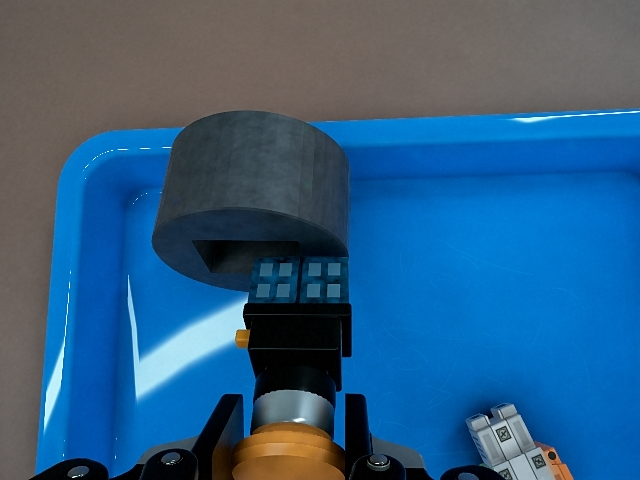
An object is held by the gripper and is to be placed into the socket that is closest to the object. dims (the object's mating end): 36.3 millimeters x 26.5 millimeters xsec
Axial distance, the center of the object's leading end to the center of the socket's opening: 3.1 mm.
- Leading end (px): (304, 269)
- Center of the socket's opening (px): (251, 258)
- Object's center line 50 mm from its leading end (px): (295, 387)
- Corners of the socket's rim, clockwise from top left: (190, 239), (298, 241), (305, 274), (211, 273)
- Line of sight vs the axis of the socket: 65.3 degrees
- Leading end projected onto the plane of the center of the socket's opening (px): (304, 261)
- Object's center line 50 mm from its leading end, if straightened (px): (296, 401)
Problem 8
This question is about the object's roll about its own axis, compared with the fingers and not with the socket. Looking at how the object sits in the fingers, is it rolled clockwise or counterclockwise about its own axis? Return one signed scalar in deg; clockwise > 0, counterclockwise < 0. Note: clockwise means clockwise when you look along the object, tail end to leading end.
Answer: -0.9
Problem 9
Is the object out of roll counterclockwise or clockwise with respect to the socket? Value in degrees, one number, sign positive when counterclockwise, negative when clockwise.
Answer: 0.0
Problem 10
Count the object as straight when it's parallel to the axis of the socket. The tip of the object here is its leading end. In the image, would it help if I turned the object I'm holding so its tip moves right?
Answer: No
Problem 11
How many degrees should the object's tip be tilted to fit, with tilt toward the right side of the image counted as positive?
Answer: -1.6°
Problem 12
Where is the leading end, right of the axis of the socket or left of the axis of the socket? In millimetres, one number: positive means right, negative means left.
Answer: 20.8
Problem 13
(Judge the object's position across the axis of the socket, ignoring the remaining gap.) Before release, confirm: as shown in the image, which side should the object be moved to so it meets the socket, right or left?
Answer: Left
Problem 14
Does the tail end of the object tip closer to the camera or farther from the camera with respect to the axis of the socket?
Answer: Closer
